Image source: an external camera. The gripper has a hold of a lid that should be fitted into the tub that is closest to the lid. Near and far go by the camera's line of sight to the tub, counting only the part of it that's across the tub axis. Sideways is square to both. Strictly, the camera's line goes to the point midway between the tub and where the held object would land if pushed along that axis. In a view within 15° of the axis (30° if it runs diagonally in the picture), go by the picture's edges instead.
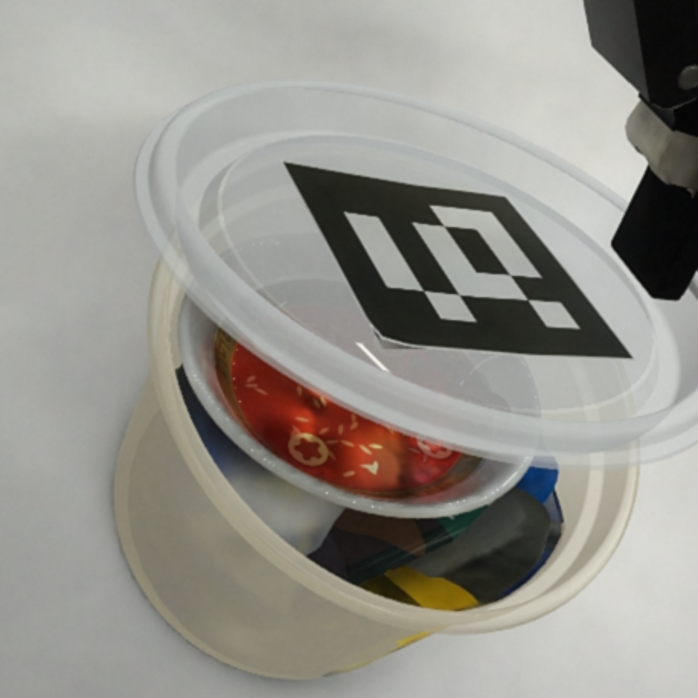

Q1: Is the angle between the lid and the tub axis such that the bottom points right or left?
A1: Right

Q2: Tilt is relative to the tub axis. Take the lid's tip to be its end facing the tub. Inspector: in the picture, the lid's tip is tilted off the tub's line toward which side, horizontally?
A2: Right

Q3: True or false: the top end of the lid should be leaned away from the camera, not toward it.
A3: False

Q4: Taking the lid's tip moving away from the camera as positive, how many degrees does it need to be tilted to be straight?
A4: 12°

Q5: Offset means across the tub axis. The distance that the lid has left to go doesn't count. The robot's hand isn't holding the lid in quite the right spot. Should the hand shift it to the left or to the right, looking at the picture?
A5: It should shift it to the right.

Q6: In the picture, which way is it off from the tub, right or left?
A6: left
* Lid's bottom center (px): (439, 269)
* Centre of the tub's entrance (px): (422, 353)
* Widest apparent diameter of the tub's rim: 519 px
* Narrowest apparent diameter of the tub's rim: 385 px
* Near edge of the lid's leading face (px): (305, 385)
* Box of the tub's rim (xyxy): [171, 153, 631, 611]
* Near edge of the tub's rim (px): (272, 530)
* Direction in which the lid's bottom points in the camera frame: [-0.37, 0.84, 0.40]
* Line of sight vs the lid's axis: 61°
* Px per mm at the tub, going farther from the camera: 3.5
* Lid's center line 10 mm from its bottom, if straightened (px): (464, 240)
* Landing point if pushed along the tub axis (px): (385, 332)
